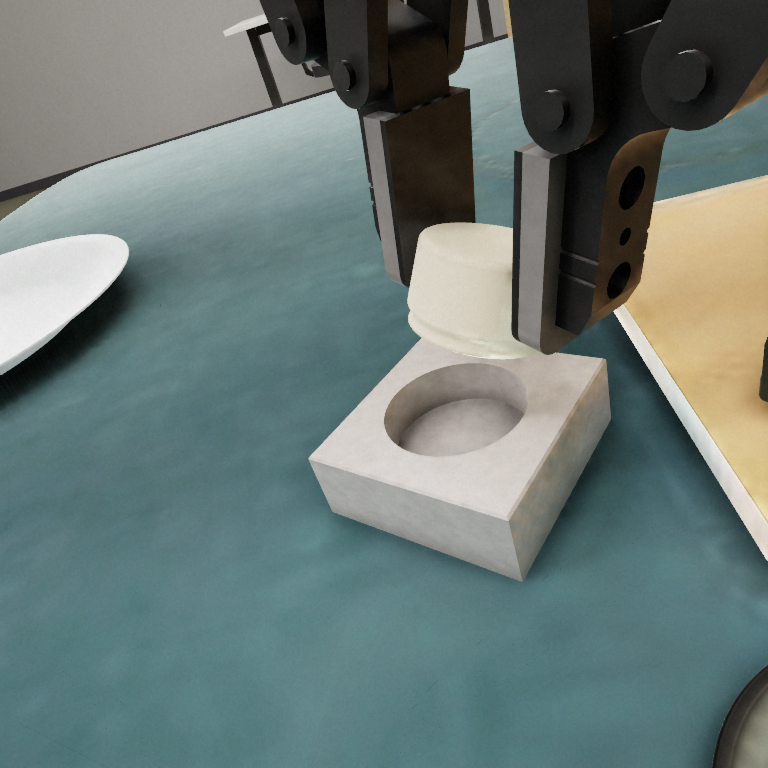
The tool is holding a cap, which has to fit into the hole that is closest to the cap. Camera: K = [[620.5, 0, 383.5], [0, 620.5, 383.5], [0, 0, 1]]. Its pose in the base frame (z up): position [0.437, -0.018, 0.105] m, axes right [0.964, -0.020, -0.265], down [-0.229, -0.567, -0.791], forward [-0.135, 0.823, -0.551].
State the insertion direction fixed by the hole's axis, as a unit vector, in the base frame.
[0.00, 0.00, -1.00]
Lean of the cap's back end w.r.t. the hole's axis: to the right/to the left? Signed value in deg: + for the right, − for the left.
+21
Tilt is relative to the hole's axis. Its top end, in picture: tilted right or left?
right
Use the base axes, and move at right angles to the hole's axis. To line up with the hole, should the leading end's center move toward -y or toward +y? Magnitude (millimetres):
-y, 1.9 mm
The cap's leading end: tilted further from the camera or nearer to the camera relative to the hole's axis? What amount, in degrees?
nearer, 6 deg
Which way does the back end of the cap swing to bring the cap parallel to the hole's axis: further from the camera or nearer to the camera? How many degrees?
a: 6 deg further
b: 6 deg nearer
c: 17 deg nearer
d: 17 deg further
b
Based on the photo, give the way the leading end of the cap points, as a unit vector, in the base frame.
[-0.36, -0.10, -0.93]
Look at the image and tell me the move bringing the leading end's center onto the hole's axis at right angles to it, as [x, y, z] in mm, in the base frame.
[-8.9, -1.9, 0.0]
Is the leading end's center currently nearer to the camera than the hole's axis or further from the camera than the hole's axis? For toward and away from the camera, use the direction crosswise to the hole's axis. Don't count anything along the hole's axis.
further
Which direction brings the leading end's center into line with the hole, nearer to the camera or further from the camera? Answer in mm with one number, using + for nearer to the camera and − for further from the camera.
+1.8
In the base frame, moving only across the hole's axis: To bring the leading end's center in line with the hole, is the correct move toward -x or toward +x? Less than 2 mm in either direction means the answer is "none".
-x
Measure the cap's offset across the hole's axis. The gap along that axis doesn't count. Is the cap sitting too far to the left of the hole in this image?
No
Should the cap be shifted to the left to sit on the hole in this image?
Yes
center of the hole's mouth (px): (454, 405)
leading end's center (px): (477, 328)
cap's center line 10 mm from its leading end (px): (485, 283)
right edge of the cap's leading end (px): (546, 334)
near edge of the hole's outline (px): (463, 454)
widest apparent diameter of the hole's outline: 147 px
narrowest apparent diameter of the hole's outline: 89 px
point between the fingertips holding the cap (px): (491, 270)
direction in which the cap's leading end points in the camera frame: [-0.10, 0.87, 0.48]
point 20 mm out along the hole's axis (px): (435, 332)
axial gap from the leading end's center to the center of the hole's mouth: 17.5 mm
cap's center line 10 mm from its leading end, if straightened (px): (468, 287)
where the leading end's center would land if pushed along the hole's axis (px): (491, 392)
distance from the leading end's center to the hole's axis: 9.1 mm
